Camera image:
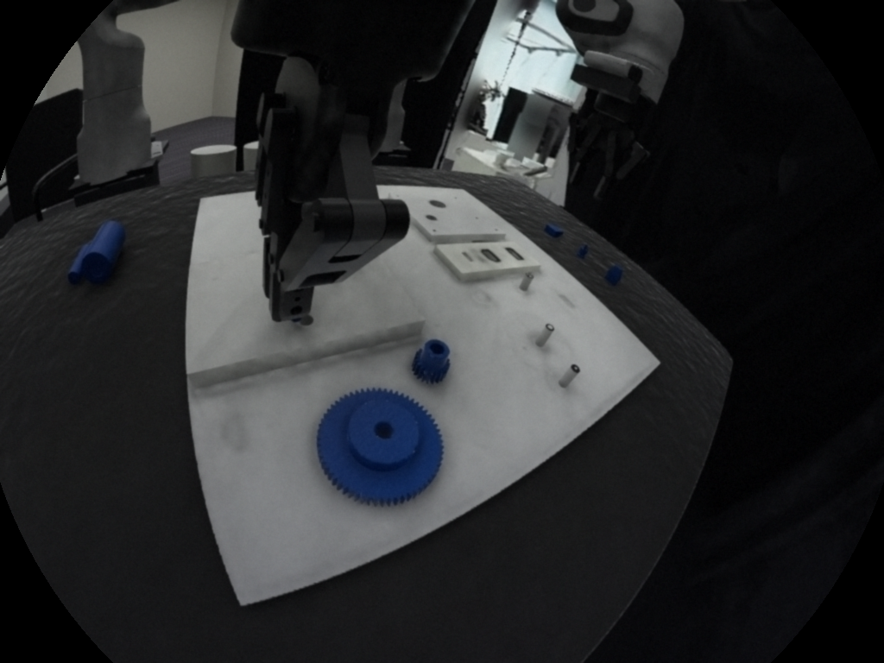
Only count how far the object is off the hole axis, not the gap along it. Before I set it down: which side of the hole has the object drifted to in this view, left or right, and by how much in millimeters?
Left, 6 millimeters

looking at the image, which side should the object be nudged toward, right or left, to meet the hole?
right

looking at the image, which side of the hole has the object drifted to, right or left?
left
